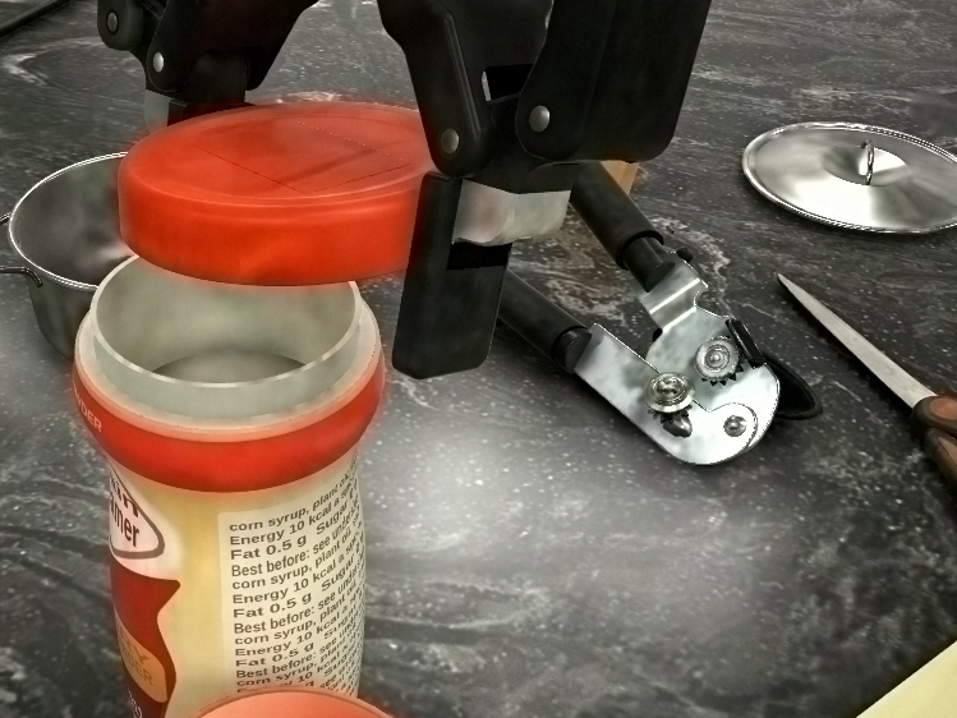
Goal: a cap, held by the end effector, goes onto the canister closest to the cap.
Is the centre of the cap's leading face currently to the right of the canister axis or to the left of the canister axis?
right
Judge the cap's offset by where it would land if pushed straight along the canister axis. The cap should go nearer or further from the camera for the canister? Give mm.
Further, 14.6 mm.
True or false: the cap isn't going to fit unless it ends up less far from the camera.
False
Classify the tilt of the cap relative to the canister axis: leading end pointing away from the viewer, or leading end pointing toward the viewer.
toward
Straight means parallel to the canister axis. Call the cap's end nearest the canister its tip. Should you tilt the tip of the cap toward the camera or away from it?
away
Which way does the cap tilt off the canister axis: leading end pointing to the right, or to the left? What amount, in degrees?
right, 2 deg
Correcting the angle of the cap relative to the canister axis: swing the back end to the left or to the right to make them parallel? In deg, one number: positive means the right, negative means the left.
2
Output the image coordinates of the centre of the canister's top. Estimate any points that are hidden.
(225, 302)
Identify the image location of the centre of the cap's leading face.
(298, 216)
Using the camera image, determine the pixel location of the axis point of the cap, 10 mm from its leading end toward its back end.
(297, 168)
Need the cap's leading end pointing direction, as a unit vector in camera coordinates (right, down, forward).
[0.05, 0.82, 0.57]
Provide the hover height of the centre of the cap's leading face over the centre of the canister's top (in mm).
30.6 mm
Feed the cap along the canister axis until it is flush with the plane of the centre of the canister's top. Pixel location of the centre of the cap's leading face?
(297, 337)
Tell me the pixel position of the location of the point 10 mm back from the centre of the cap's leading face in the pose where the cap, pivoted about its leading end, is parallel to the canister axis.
(299, 171)
